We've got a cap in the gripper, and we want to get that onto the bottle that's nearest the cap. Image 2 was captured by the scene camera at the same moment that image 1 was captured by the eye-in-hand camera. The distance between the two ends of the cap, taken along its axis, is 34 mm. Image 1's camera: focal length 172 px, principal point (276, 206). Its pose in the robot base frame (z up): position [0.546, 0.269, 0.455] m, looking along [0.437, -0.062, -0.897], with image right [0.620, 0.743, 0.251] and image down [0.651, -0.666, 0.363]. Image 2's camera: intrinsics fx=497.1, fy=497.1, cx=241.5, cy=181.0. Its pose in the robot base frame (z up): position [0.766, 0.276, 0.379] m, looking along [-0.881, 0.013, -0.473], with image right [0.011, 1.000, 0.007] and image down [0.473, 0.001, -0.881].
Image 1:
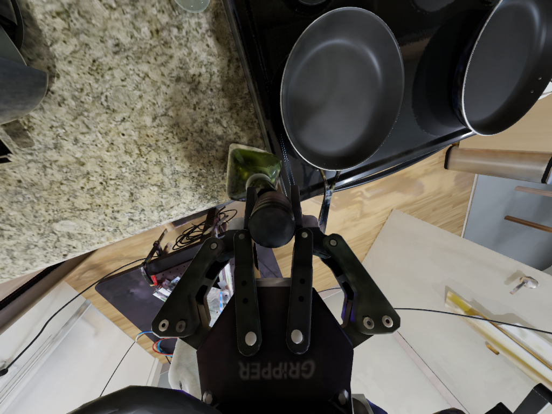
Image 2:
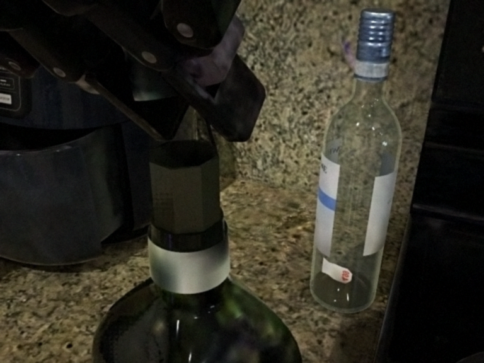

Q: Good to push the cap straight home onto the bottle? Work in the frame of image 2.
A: No. Swing the cap's rear end 10 deg right and 12 deg towards the camera, pivoting on its leading end. Then push it straight on.
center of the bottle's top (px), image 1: (267, 200)
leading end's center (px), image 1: (273, 209)
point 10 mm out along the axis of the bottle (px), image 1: (269, 203)
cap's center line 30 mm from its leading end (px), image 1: (272, 225)
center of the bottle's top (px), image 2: (183, 153)
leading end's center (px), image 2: (180, 90)
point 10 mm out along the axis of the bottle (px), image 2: (182, 127)
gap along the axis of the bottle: 23.0 mm
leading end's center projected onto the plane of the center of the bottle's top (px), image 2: (184, 153)
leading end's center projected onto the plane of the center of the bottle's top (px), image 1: (267, 200)
